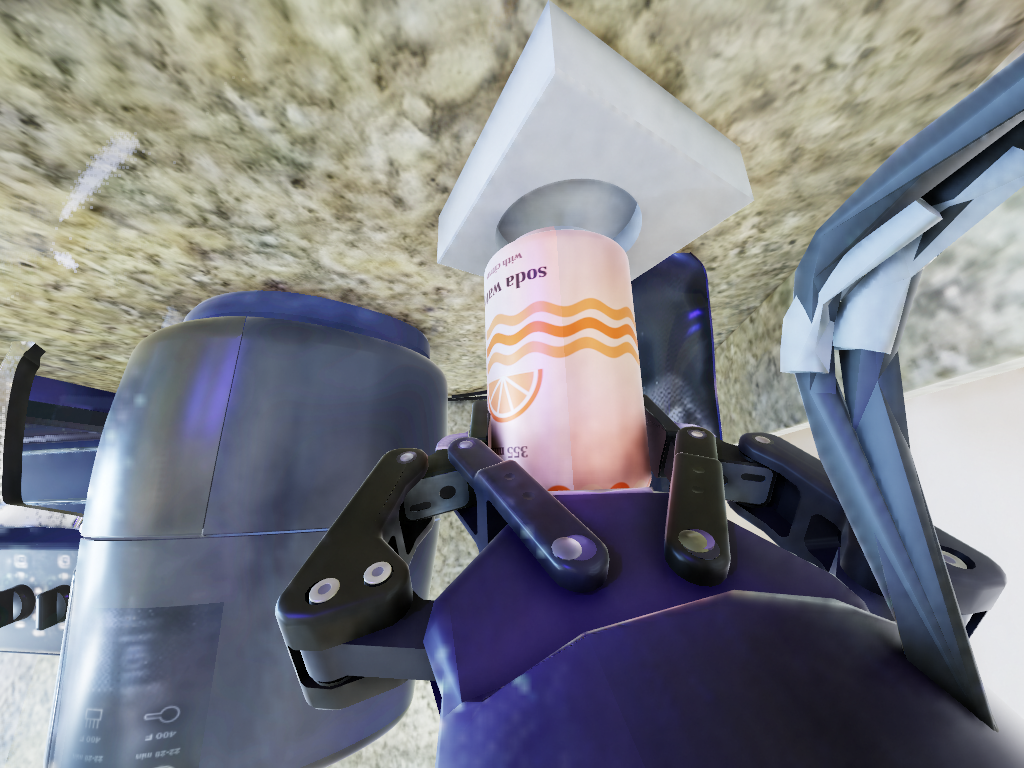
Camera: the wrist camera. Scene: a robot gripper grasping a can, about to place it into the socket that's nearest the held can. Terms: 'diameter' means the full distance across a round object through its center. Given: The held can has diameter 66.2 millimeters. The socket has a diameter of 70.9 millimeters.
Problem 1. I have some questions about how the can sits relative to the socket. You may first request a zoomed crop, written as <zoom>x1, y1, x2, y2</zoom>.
<zoom>330, 90, 810, 570</zoom>
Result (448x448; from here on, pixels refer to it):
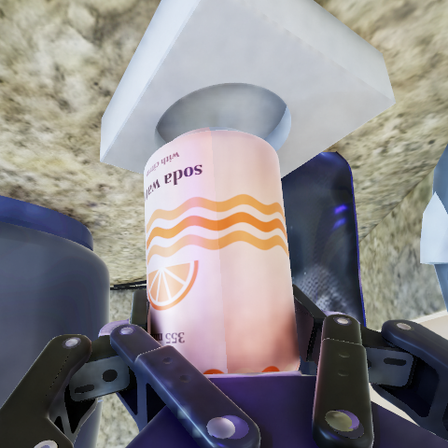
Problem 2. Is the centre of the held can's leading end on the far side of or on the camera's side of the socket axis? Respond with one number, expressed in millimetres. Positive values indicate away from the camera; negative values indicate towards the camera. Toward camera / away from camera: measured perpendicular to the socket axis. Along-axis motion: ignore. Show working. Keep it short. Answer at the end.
Leading end at (208, 153), socket at (220, 138)
Gap along the axis ≈ 12.6 mm
Pushed straight in, it lands at (207, 133)
Its miss has a component of 7.3 px towards the camera
Scale that way ≈ 1.28 px/mm
Offset = 7.3 / 1.28 = 5.7 mm
So: -5.7
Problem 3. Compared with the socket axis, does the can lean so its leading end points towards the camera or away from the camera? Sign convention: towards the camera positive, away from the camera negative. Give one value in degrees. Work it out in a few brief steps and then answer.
If it were straight, the can would be seen about 54° from end-on
It's seen about 60° from end-on
Its back end leans 60 - 54 = 6° away from the camera, so its leading end points towards the camera
So: +6
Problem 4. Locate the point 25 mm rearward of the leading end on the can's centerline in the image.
(211, 200)
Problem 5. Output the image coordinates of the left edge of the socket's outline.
(155, 147)
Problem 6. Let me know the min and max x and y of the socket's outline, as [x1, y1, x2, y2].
[154, 82, 290, 176]
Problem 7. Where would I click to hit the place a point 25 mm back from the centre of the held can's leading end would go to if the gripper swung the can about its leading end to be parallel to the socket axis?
(211, 197)
